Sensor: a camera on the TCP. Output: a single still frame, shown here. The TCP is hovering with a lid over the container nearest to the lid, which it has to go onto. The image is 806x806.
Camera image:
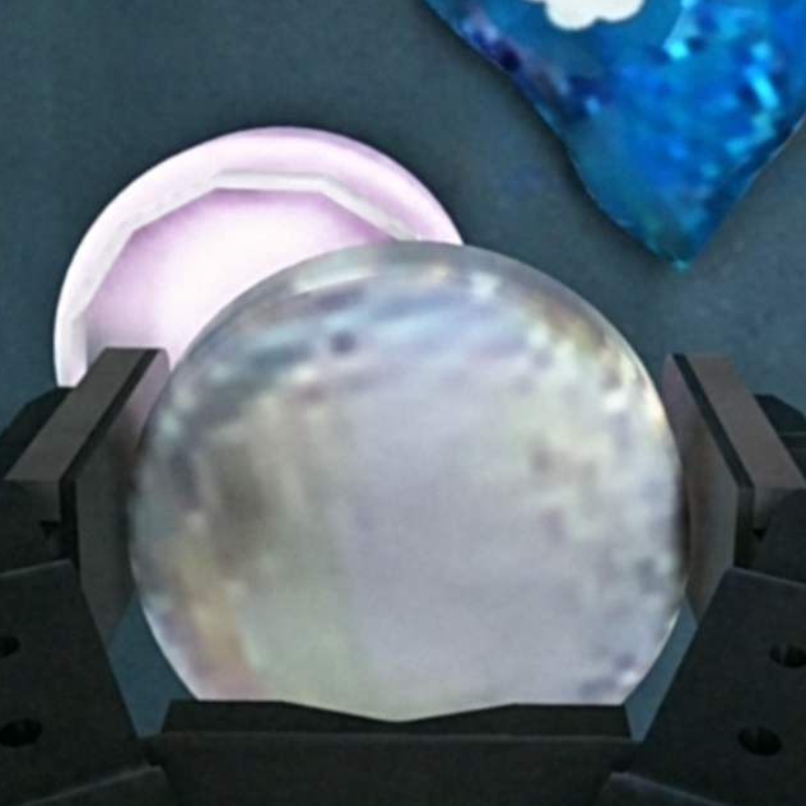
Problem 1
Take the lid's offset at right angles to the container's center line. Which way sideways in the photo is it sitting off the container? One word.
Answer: right

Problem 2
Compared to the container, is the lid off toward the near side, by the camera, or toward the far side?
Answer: Toward the far side, 3.0 mm.

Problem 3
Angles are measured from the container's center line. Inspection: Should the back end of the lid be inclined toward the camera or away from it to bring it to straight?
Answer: The back end should be inclined 6° toward the camera.

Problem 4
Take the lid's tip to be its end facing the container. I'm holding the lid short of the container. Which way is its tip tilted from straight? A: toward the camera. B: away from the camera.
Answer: A
